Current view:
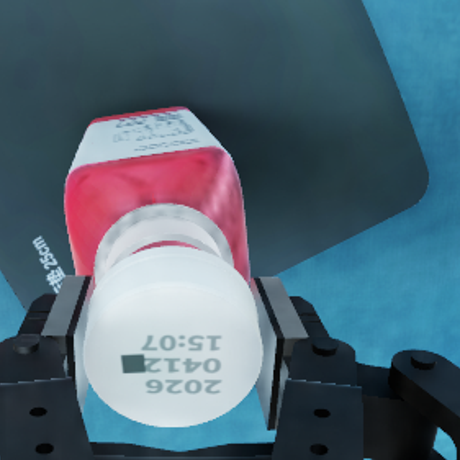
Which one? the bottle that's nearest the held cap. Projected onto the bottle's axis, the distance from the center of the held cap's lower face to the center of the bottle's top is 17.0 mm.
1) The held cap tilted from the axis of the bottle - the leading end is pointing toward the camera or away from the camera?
Toward
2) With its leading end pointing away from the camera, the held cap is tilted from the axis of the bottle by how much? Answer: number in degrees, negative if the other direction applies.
-8
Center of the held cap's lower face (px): [172, 320]
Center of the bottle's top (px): [168, 294]
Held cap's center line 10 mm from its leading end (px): [172, 345]
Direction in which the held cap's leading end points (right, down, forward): [-0.01, -0.48, 0.88]
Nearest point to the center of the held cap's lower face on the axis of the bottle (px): [172, 322]
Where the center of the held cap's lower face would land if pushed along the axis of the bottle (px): [167, 293]
